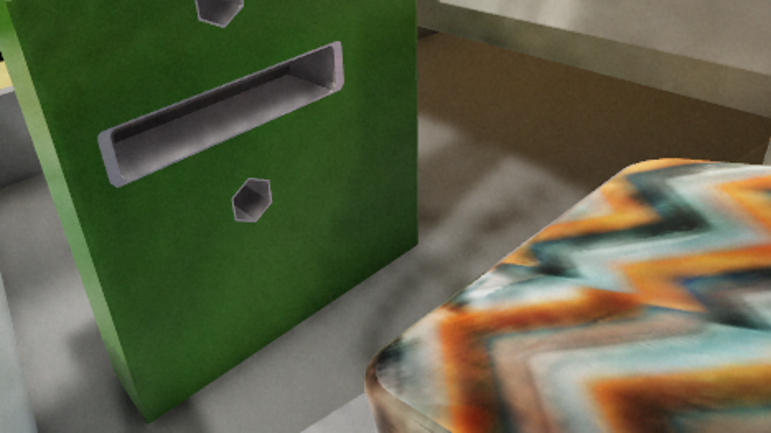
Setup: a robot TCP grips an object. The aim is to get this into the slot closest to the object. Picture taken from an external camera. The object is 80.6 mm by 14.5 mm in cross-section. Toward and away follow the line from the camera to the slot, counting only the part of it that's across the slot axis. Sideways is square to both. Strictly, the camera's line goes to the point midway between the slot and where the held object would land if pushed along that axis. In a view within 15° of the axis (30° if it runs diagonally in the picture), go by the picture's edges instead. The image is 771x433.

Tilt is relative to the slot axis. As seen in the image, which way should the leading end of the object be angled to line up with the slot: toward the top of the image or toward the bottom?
top
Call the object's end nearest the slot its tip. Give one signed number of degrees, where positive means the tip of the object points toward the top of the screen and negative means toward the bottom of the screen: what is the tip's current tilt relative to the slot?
-11
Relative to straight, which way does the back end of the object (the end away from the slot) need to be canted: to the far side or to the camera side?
Far side
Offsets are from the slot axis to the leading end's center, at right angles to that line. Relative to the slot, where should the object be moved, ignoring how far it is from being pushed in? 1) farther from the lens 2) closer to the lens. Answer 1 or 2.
1
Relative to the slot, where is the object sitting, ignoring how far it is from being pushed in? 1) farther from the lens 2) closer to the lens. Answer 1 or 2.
2
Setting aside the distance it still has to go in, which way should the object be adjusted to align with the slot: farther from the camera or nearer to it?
Farther
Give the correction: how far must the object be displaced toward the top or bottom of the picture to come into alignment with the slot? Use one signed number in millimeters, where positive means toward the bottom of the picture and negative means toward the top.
-5.2 mm
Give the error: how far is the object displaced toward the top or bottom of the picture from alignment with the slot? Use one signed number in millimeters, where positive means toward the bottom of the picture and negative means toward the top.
+5.2 mm
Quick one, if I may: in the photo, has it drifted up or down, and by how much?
Down, 5.2 mm
